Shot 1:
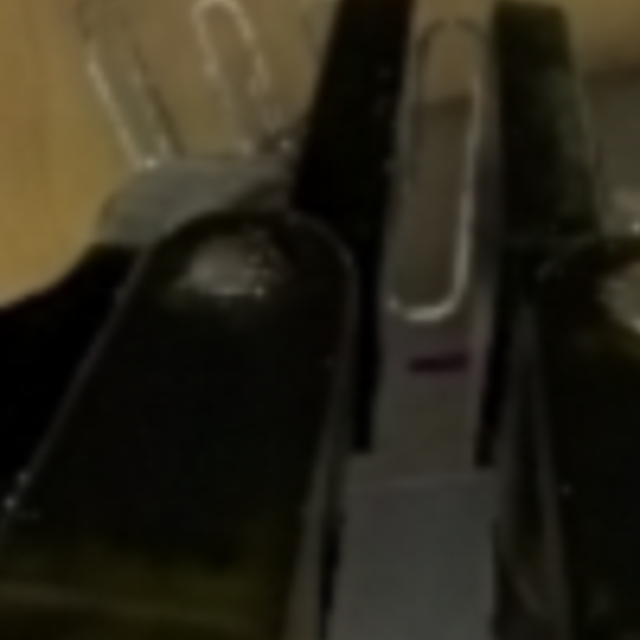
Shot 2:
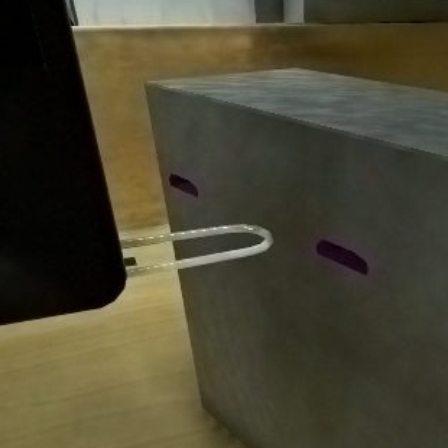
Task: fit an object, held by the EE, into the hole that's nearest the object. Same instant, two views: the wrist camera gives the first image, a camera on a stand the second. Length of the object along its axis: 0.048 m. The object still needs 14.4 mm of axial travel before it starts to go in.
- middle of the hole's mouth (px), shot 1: (452, 362)
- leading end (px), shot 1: (416, 318)
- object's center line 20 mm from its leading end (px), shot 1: (431, 172)
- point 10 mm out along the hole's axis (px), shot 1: (435, 303)
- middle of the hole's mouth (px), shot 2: (341, 255)
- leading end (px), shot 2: (271, 234)
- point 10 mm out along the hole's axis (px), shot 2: (293, 273)
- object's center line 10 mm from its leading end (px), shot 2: (196, 246)
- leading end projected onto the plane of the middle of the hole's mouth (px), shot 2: (347, 210)
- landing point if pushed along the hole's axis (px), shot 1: (444, 407)
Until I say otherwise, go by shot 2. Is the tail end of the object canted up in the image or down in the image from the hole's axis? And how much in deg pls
8° up
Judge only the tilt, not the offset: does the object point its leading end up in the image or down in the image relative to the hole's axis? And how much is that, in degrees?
8° down
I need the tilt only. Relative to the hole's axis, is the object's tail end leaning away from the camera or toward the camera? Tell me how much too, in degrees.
15° away
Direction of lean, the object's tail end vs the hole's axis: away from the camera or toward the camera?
away
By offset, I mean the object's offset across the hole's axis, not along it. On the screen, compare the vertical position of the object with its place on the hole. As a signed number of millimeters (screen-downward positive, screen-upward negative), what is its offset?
-5.9 mm
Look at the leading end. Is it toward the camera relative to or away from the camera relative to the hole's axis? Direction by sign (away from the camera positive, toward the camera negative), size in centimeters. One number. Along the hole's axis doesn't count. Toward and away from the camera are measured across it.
-0.43
